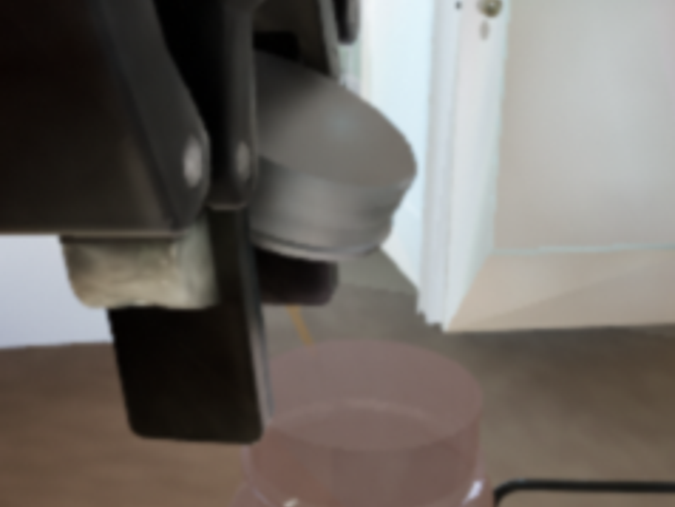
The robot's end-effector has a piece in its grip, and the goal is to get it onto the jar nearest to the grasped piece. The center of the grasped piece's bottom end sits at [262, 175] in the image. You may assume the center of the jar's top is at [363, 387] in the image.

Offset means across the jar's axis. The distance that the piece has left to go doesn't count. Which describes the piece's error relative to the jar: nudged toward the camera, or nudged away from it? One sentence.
It's nudged away from the camera.
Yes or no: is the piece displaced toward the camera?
No
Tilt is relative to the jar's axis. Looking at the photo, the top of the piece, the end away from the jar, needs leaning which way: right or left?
left
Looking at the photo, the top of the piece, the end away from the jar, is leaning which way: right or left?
right
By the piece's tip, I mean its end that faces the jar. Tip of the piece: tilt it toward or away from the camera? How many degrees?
Toward, 11°
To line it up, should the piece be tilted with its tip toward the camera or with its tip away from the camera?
Tilt it 11° with its tip toward the camera.
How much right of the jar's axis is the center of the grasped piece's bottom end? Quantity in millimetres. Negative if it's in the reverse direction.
-15.8
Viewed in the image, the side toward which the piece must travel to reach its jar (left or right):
Right
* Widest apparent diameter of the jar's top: 235 px
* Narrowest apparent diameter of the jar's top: 111 px
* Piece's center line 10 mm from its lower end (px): [286, 120]
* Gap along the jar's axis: 32.8 mm
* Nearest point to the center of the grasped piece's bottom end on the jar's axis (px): [366, 191]
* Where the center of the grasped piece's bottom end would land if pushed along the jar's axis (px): [268, 360]
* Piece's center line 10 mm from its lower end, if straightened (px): [260, 112]
